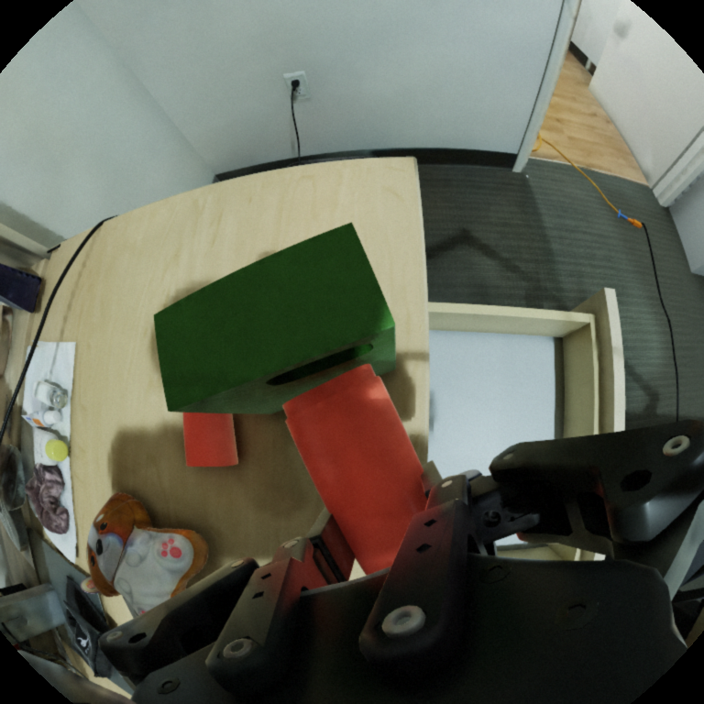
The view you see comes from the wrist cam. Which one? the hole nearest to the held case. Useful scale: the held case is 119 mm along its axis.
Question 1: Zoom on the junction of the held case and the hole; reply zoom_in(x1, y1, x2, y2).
zoom_in(170, 320, 480, 630)
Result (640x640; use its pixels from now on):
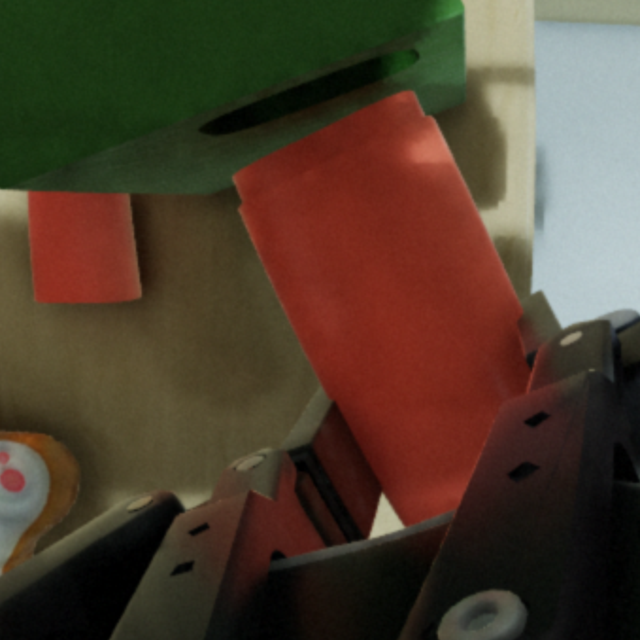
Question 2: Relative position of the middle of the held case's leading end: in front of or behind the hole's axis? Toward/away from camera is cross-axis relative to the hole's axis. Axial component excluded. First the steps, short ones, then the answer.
Leading end at [323, 136], hole at [308, 95]
Gap along the axis ≈ 6.6 mm
Pushed straight in, it lands at [313, 106]
Its miss has a component of 11.4 px away from the viewer
Scale that way ≈ 1.07 px/mm
Offset = 11.4 / 1.07 = 10.7 mm
Answer: Behind
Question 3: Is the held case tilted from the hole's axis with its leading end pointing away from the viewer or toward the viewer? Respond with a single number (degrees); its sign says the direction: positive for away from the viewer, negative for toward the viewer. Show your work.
If it were straight, the held case would be seen about 82° from end-on
It's seen about 80° from end-on
Its rear end leans 82 - 80 = 2° toward the viewer, so its leading end points away from the viewer
Answer: 2
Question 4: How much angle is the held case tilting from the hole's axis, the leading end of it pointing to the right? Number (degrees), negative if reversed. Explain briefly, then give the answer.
Leading end at [323, 136]
50 mm back along its center line: [430, 363]
If it were straight, that would be at [406, 372]
The difference has a component of 26.0 px to the right
At about 5.1 px/mm, that's 26.0 / 5.1 = 5.1 mm
Its rear end leans asin(5.1 / 50) = 6° that way, so its leading end points to the left
Answer: -6
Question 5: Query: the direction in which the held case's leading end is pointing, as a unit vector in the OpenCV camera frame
[-0.42, -0.87, 0.24]
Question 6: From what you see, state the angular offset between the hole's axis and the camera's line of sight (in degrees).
78°
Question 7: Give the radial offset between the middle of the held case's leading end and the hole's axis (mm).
10.7 mm
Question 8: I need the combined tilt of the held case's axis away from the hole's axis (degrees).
6°
